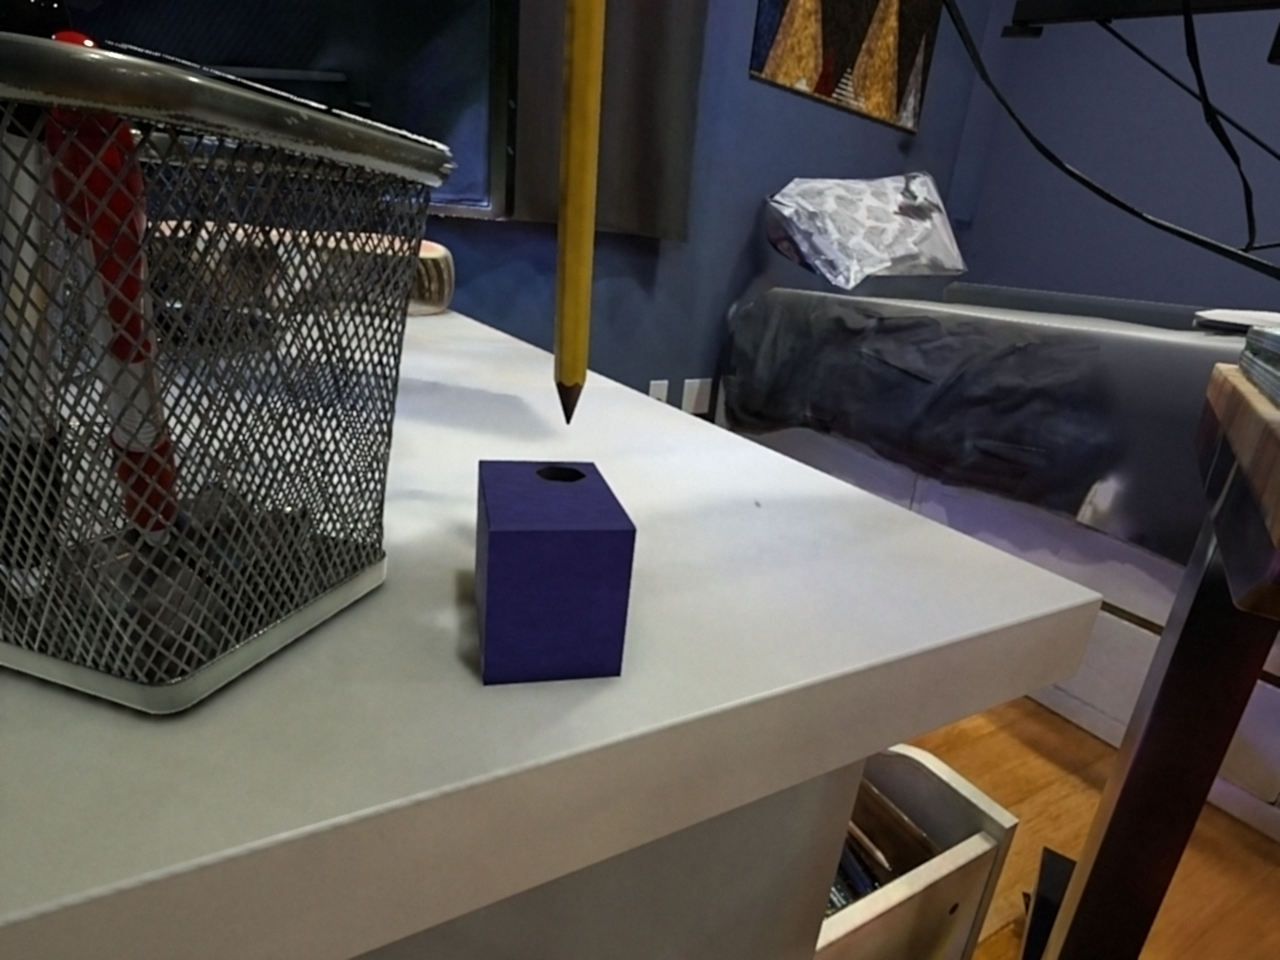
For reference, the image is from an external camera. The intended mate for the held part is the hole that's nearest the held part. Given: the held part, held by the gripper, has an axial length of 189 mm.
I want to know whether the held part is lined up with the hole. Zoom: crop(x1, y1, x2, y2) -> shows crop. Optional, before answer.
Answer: crop(490, 320, 700, 530)
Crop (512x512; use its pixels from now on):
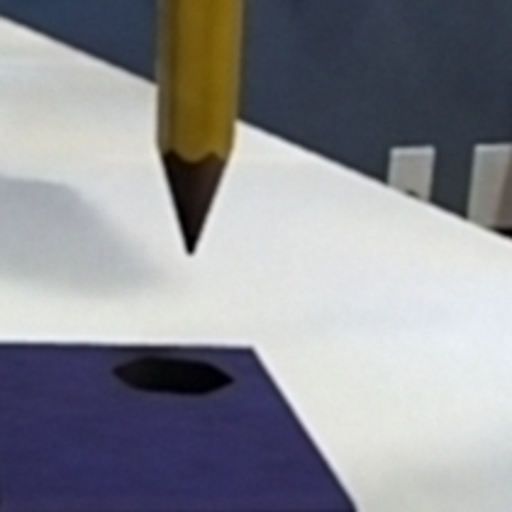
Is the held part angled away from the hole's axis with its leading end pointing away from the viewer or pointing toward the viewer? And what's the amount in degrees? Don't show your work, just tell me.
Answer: away, 2°
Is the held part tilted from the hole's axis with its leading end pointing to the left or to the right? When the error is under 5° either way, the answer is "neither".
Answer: neither
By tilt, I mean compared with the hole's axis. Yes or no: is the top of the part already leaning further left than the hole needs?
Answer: yes
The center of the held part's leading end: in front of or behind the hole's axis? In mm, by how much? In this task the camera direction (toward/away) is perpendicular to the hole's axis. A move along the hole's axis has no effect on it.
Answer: behind, 4 mm
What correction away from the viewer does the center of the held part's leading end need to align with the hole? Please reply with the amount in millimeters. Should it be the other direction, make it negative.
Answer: -4
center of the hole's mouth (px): [172, 375]
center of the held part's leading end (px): [190, 255]
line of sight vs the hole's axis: 72°
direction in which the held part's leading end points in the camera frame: [-0.08, 0.94, 0.34]
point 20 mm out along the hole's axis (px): [185, 188]
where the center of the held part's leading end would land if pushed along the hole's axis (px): [182, 364]
